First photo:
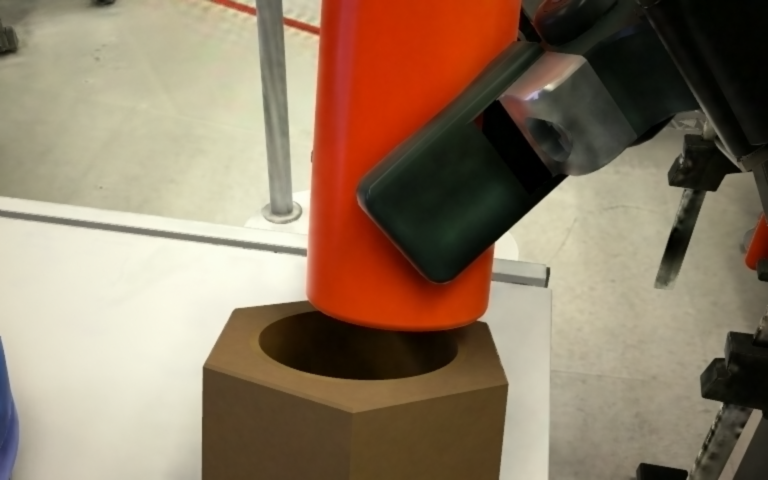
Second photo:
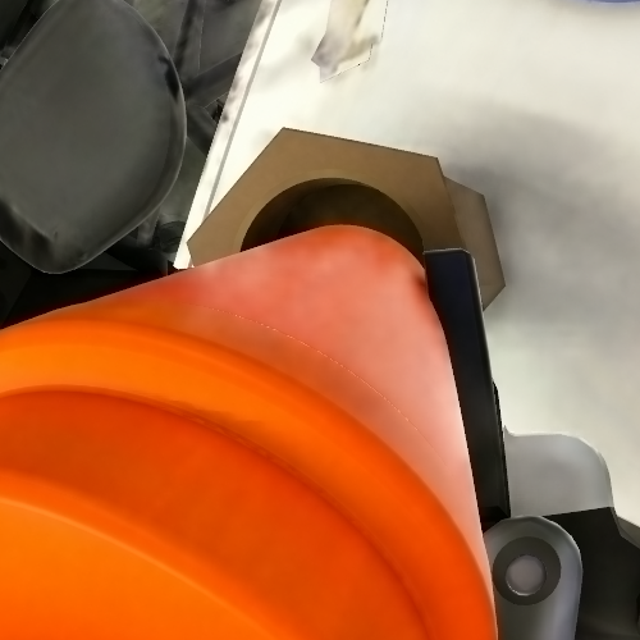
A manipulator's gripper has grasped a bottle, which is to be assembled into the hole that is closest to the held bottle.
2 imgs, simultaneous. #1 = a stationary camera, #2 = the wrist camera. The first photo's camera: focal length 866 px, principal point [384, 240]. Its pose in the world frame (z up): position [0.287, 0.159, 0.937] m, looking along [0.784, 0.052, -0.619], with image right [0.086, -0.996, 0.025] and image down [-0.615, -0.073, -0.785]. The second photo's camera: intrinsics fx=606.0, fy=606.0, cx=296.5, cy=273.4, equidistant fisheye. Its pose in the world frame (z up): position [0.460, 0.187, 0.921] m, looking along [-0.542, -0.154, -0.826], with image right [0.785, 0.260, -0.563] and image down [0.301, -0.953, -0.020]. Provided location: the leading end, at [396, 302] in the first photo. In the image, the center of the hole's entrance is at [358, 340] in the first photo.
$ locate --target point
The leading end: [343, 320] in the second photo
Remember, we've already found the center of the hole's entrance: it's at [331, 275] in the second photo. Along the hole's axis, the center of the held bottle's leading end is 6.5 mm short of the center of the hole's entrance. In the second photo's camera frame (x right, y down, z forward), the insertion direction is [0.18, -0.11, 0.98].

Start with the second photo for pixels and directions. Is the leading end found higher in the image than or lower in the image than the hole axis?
lower
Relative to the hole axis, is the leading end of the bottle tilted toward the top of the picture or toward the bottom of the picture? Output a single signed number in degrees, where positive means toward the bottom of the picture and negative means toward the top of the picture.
-1
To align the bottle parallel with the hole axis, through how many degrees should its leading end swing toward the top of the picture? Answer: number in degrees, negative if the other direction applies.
-1
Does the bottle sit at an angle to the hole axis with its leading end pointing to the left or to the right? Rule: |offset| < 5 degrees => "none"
none
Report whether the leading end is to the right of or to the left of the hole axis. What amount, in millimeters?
3.1 mm right
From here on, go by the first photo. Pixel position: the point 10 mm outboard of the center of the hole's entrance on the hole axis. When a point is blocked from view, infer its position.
[361, 289]
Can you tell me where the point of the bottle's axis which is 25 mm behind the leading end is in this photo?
[406, 173]
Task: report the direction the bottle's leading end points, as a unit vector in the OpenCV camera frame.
[-0.08, 0.97, 0.24]
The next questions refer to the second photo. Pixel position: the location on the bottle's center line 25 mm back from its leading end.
[323, 355]
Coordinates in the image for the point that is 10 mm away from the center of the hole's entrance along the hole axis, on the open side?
[323, 281]
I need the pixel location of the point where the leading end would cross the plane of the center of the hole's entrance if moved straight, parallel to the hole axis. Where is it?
[347, 314]
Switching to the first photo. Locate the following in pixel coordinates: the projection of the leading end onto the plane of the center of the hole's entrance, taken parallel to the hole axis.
[393, 334]
